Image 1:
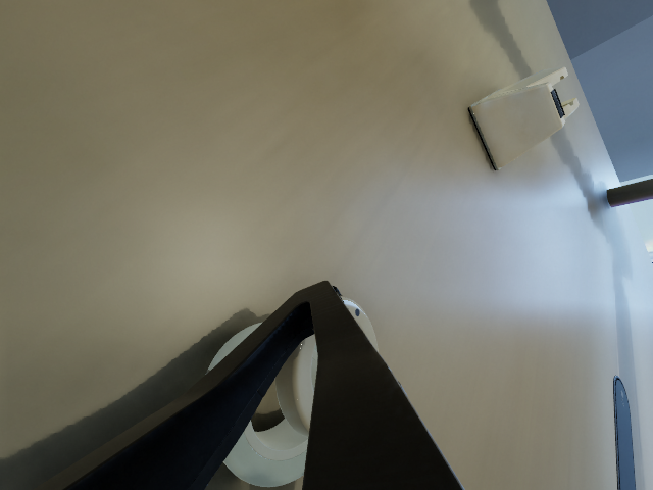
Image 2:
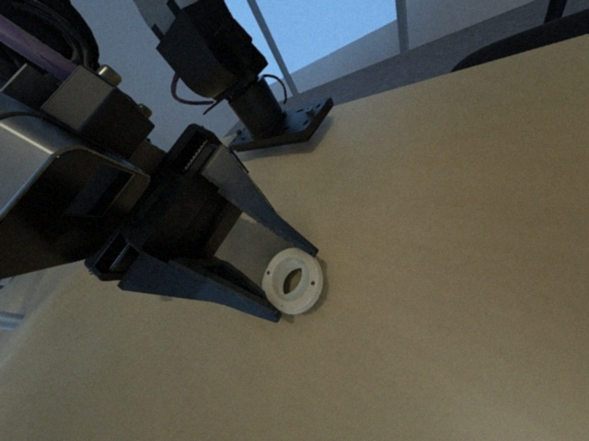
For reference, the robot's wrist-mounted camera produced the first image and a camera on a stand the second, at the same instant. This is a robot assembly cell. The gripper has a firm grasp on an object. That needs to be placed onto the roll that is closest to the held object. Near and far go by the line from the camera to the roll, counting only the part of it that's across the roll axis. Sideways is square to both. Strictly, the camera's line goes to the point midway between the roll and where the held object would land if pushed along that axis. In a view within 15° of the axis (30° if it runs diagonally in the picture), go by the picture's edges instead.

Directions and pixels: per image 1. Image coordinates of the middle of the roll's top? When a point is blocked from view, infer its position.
[292, 399]

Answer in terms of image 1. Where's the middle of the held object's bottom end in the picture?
[323, 362]

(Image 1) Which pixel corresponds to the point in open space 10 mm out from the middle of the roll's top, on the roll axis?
[311, 407]

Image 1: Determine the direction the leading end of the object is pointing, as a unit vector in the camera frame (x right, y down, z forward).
[-0.76, 0.16, 0.64]

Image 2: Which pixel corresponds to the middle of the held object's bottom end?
[295, 279]

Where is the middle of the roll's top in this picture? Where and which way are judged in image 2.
[285, 275]

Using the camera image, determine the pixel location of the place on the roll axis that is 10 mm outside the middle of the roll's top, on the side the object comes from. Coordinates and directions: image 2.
[278, 270]

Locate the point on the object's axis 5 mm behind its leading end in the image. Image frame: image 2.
[291, 278]

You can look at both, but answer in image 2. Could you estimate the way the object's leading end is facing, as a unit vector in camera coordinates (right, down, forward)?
[0.46, 0.41, 0.79]

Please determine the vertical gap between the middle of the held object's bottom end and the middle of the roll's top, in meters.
0.005 m

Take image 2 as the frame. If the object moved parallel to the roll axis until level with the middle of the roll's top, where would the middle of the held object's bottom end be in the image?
[298, 282]

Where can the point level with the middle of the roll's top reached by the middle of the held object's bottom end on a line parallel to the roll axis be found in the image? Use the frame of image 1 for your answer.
[313, 360]

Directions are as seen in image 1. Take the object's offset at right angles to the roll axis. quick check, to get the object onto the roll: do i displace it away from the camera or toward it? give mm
toward the camera, 4 mm

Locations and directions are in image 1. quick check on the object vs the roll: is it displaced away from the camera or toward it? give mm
away from the camera, 4 mm

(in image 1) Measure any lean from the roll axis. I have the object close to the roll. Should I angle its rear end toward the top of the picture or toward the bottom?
Bottom

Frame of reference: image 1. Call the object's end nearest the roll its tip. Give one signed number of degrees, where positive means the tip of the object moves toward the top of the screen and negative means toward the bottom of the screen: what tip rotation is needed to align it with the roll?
4

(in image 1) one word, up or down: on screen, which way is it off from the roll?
up

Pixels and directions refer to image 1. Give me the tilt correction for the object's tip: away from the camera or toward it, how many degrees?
Away from the camera, 11°
